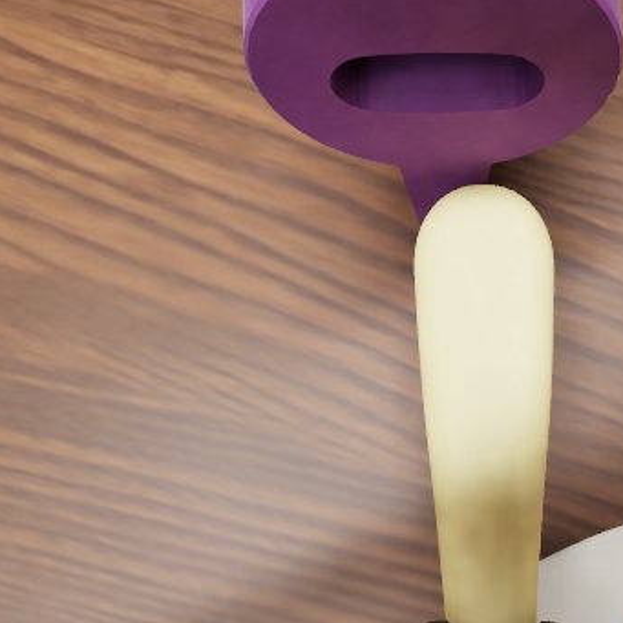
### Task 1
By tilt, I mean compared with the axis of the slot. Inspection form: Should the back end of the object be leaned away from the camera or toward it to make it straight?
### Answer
The back end should be leaned 3° away from the camera.
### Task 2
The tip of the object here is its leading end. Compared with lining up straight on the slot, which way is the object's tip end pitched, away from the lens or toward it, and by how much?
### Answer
Away from the lens, 3°
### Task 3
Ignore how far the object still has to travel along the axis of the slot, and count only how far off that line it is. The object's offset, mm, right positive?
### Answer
5.7 mm
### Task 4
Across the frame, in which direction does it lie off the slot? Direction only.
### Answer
right
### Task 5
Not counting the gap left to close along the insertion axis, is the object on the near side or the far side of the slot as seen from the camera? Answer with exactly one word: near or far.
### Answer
far
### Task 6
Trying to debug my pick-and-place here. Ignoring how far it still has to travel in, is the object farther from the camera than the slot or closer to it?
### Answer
Farther
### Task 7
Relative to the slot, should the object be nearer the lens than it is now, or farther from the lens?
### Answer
Nearer
